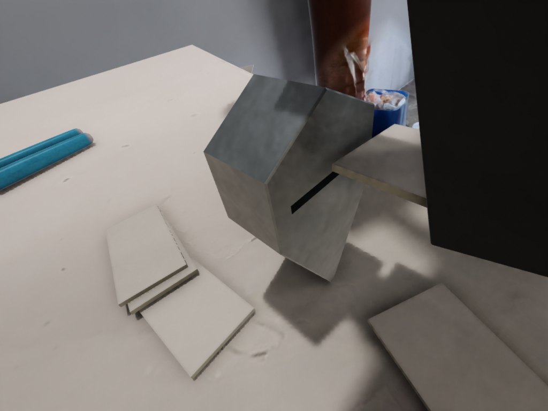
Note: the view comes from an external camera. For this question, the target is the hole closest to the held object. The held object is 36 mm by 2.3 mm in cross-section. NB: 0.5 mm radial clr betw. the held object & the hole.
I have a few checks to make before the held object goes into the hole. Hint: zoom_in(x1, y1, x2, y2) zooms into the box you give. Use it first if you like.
zoom_in(210, 40, 430, 260)
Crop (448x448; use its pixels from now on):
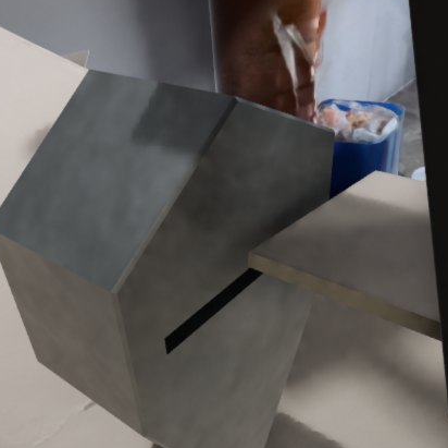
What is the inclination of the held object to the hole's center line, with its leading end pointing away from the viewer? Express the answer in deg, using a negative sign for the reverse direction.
0
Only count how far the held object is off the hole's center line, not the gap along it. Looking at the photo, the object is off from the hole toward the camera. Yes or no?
No
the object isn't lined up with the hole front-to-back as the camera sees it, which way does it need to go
forward, toward the camera
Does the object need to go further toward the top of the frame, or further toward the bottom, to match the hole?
Further toward the bottom
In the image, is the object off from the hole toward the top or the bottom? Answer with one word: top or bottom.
top
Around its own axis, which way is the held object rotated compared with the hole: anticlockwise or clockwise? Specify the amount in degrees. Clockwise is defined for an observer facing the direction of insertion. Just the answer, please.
clockwise, 7 degrees
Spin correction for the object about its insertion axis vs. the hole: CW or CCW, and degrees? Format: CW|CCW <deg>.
CCW 7
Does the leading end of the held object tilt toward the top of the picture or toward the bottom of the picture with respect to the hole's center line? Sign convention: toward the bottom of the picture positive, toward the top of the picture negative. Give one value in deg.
1
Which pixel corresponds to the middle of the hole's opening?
(243, 282)
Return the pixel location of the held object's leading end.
(318, 213)
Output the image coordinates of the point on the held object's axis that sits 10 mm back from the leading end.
(380, 231)
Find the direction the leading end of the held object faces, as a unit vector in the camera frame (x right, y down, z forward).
[-0.70, -0.39, 0.60]
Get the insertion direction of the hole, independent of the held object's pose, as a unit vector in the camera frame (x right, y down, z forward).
[-0.70, -0.40, 0.60]
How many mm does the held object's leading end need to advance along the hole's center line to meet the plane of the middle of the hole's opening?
5.8 mm
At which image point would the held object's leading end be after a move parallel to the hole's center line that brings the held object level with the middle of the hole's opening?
(286, 203)
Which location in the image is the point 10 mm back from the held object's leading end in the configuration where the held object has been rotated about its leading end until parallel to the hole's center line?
(379, 232)
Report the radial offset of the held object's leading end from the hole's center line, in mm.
14.3 mm
